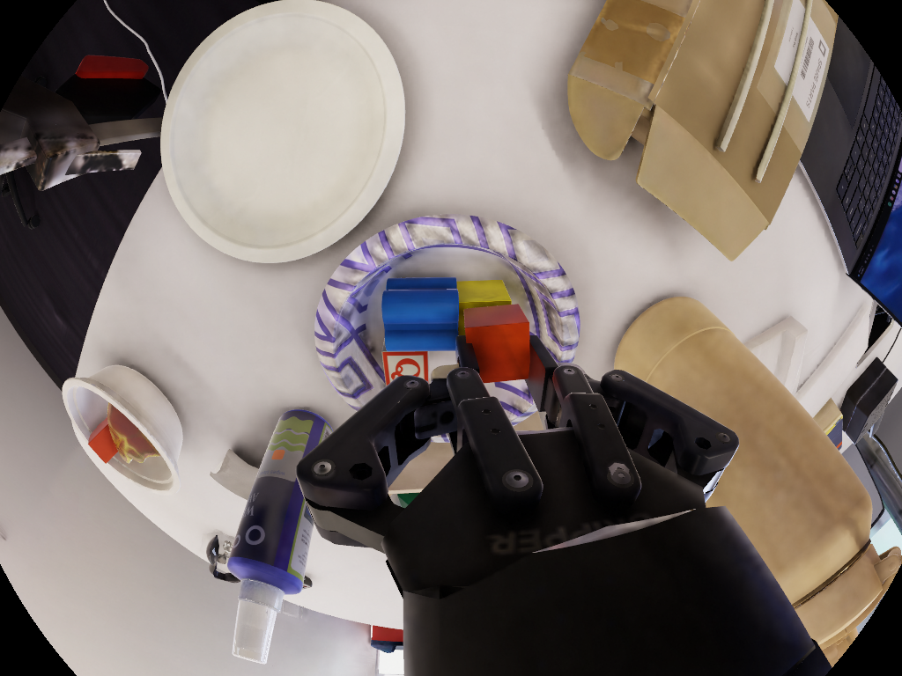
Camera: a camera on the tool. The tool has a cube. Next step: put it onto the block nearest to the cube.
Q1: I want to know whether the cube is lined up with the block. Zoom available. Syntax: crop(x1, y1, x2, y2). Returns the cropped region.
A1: crop(430, 290, 540, 400)
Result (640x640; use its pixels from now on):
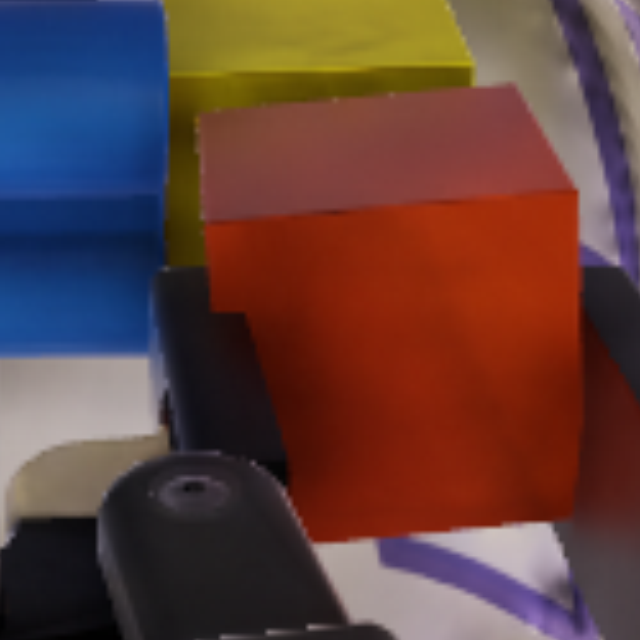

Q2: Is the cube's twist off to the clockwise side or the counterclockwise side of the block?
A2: counterclockwise

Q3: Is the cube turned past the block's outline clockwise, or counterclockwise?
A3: counterclockwise

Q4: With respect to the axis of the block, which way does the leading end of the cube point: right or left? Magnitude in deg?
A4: 0°

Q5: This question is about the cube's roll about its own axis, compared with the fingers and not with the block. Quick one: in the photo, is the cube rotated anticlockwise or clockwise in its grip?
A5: It's rotated anticlockwise in its grip.

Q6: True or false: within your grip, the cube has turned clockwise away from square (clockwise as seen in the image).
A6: False

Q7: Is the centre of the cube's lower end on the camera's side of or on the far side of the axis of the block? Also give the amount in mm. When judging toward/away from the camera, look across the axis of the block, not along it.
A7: 1.6 mm to the far side

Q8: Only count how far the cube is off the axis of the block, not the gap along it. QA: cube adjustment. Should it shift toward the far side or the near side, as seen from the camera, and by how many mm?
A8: Near side, 1.6 mm

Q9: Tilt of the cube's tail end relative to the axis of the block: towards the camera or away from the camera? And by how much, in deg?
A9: 10° towards

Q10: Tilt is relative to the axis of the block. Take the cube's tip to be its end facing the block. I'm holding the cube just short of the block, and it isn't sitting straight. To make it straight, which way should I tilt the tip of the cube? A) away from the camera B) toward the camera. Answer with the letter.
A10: B

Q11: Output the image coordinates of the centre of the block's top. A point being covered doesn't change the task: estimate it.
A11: [317, 208]

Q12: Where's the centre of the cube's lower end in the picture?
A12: [367, 246]

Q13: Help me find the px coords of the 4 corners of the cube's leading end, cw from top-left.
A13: [196, 110], [517, 81], [527, 373], [224, 402]

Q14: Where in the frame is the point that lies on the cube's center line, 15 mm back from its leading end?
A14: [385, 310]

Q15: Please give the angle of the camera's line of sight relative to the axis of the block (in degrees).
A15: 31

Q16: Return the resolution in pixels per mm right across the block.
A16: 10.7

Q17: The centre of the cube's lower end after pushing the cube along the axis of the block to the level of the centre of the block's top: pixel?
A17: [358, 212]

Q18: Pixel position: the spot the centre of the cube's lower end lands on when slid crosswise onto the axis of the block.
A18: [325, 242]

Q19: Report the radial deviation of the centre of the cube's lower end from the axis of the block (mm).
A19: 4.0
